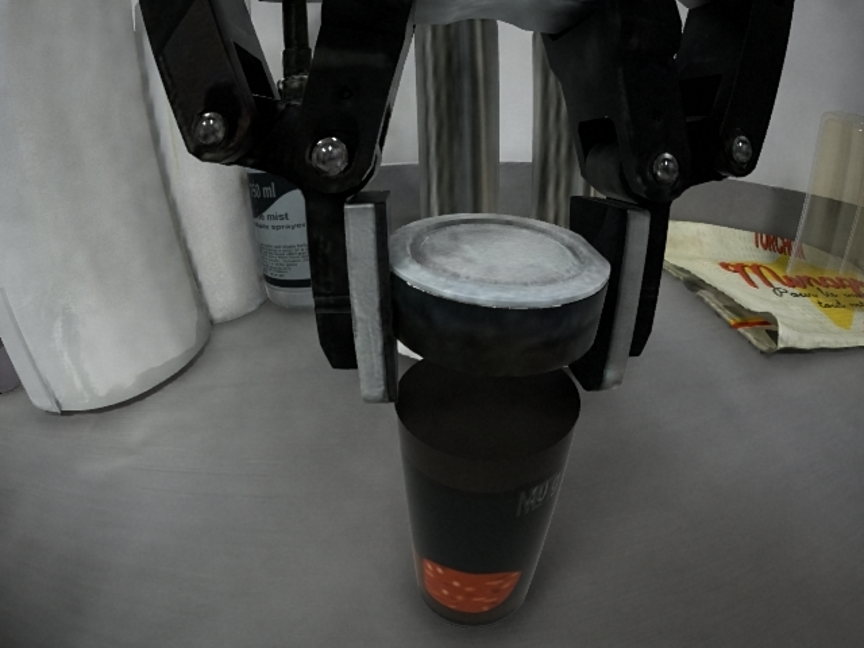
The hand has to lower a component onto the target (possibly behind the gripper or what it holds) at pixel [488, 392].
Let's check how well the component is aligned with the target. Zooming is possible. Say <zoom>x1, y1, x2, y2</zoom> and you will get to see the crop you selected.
<zoom>340, 160, 690, 510</zoom>
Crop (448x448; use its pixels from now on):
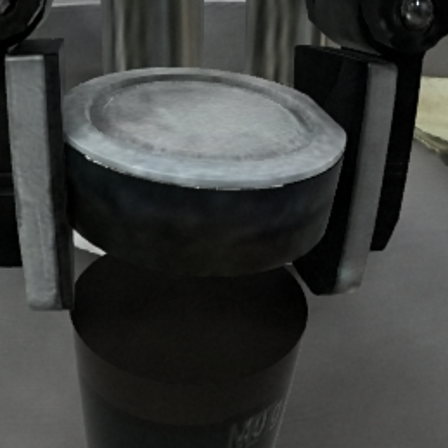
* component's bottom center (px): [194, 190]
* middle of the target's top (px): [189, 296]
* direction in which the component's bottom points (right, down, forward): [-0.01, 0.85, 0.53]
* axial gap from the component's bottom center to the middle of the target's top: 19.6 mm
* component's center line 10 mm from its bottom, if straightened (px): [197, 127]
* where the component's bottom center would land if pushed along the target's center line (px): [189, 295]
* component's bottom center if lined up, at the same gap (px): [194, 191]
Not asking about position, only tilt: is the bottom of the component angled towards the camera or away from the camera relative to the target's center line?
away
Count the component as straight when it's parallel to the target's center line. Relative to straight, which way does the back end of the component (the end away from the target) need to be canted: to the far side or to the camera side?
Far side
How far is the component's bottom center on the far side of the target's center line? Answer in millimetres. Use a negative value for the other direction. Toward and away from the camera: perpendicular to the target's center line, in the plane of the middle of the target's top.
0.2
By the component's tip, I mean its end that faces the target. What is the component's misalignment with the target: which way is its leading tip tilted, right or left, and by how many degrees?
Left, 3 degrees
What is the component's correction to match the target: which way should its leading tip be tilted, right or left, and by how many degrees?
Right, 3 degrees
